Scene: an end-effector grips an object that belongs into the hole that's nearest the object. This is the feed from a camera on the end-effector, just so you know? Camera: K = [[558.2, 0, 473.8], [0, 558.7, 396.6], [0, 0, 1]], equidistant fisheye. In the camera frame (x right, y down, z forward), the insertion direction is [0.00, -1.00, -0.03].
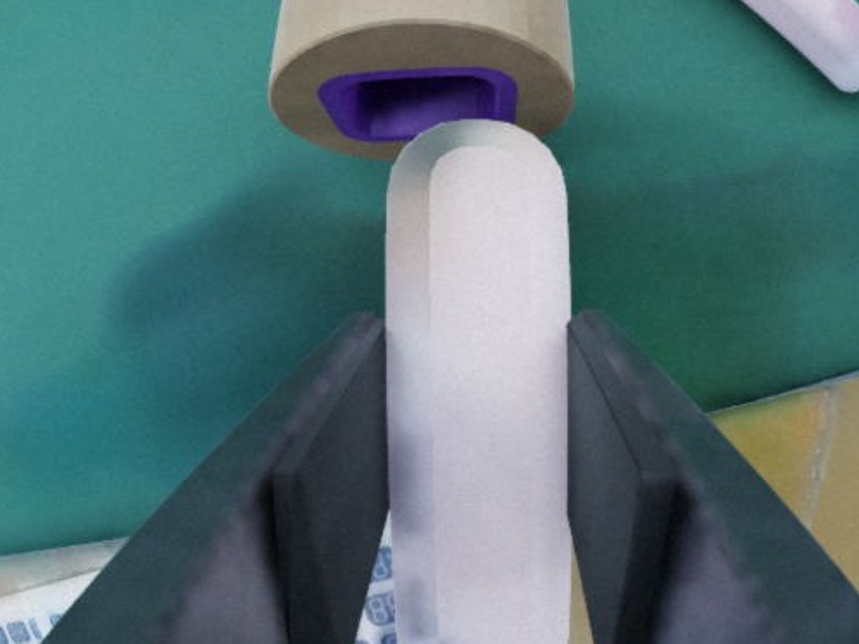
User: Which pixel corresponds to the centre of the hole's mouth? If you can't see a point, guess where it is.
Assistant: x=420, y=108
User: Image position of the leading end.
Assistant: x=474, y=136
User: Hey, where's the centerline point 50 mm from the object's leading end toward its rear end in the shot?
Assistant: x=478, y=412
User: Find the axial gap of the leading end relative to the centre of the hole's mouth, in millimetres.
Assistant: 10.1 mm
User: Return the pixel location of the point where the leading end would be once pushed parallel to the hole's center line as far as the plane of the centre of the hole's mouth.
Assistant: x=474, y=90
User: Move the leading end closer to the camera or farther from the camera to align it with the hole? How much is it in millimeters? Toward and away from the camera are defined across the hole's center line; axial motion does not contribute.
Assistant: farther, 8.0 mm
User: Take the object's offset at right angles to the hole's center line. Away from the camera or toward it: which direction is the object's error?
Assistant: Toward the camera.
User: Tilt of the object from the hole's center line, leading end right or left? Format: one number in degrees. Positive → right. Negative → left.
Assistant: -1
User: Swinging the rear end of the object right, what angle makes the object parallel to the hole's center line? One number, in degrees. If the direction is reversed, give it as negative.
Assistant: -1
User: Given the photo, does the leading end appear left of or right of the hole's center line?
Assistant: right
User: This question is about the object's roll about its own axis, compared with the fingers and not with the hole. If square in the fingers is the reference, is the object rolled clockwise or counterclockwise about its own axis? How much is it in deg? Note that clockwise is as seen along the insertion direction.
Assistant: clockwise, 4°
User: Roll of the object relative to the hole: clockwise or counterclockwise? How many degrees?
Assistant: clockwise, 4°
